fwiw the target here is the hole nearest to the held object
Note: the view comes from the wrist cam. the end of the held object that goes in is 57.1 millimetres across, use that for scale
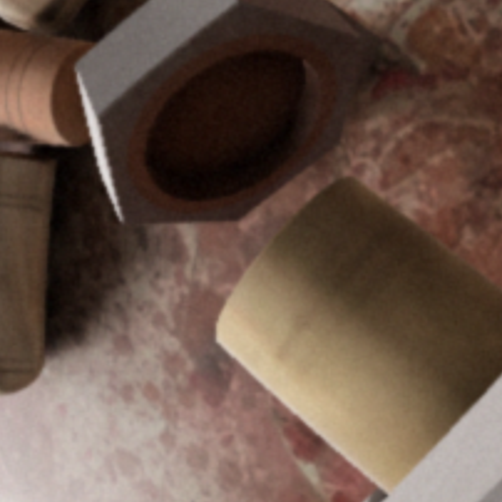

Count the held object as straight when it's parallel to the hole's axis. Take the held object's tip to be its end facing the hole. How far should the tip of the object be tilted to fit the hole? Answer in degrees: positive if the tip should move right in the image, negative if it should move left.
+17.2°
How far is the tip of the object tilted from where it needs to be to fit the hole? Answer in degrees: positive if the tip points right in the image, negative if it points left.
-17.2°
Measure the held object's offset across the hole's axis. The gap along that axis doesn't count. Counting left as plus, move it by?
-7.2 mm
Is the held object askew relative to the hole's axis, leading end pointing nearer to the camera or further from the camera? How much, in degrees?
17.2° nearer
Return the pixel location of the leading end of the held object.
[285, 258]
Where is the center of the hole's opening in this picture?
[236, 131]
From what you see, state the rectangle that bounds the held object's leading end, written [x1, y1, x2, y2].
[213, 173, 353, 340]
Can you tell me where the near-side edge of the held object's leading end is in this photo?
[277, 230]
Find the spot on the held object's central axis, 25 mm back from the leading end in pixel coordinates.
[357, 319]
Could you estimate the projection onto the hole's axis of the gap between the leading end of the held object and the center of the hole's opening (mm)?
45.7
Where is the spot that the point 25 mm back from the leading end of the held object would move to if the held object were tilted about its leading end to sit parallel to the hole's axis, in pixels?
[332, 333]
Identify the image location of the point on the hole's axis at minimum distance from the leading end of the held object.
[307, 242]
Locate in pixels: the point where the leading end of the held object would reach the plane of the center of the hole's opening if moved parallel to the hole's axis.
[216, 144]
